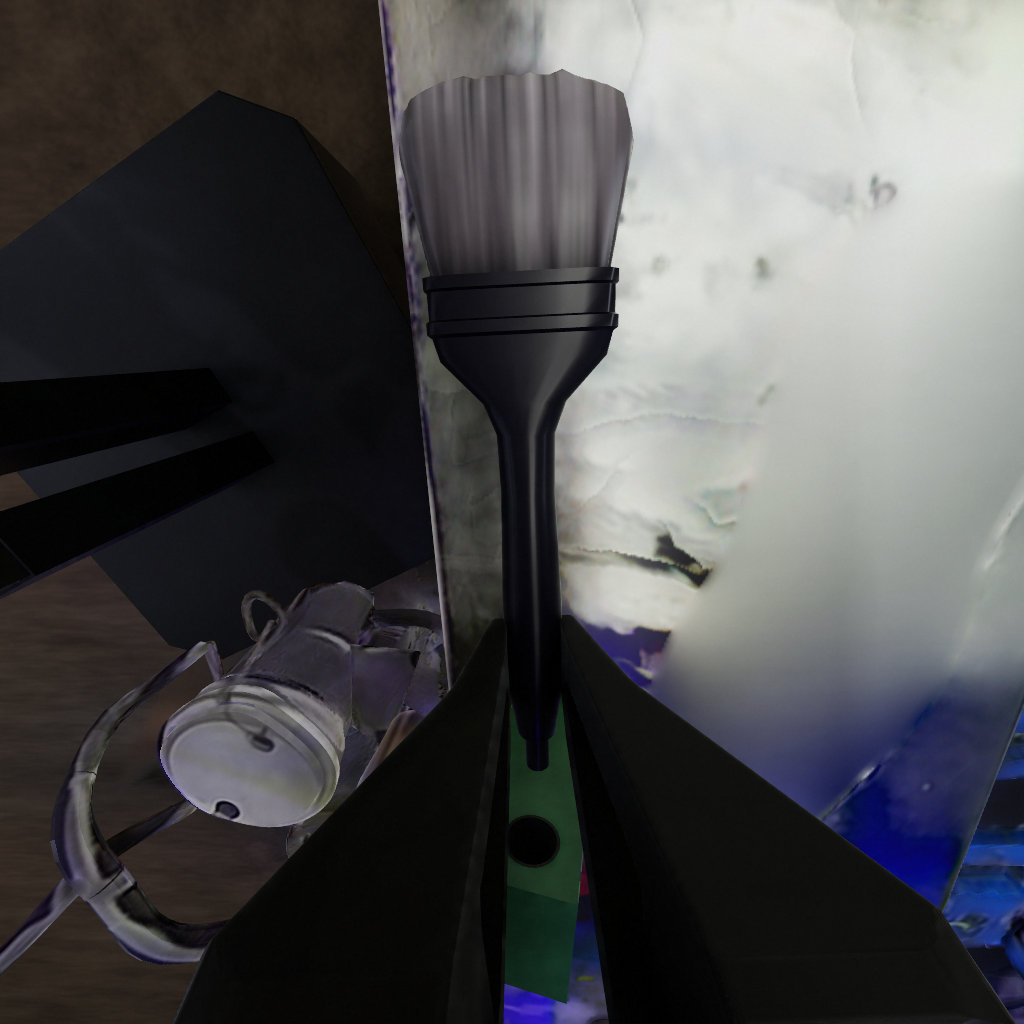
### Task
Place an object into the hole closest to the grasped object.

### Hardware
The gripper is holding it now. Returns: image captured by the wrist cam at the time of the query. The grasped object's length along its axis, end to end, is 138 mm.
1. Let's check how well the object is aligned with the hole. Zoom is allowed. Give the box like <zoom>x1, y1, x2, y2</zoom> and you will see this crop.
<zoom>360, 620, 710, 970</zoom>
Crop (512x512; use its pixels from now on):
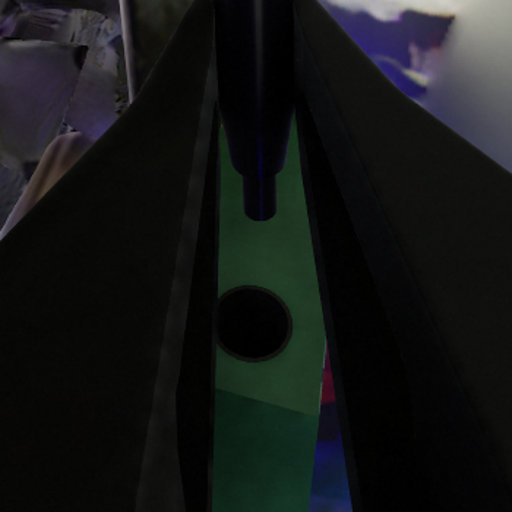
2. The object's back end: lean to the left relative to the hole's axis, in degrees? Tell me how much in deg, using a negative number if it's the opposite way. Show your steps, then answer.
Leading end at [260, 207]
30 mm back along its center line: [254, 51]
If it were straight, that would be at [270, 57]
The difference has a component of 16.4 px to the left
At about 6.52 px/mm, that's 16.4 / 6.52 = 2.5 mm
Its back end leans asin(2.5 / 30) = 5° that way, so its leading end points to the right
So: 5
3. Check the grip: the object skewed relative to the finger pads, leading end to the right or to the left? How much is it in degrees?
0°
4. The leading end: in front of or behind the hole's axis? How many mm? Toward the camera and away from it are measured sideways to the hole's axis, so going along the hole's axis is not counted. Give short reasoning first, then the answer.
Leading end at [260, 207], hole at [251, 321]
Gap along the axis ≈ 27.0 mm
Pushed straight in, it lands at [252, 323]
Its miss has a component of 1.2 px toward the viewer
Scale that way ≈ 5.44 px/mm
Offset = 1.2 / 5.44 = 0.2 mm
So: in front, 0.2 mm
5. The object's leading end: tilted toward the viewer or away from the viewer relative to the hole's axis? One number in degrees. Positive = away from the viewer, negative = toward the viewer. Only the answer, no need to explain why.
-2
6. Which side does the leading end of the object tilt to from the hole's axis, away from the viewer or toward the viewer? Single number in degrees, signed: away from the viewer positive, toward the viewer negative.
-2
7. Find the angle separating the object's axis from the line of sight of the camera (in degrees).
46°
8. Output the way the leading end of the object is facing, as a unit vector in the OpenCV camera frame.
[0.05, 0.96, 0.28]
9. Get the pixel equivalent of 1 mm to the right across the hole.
5.6
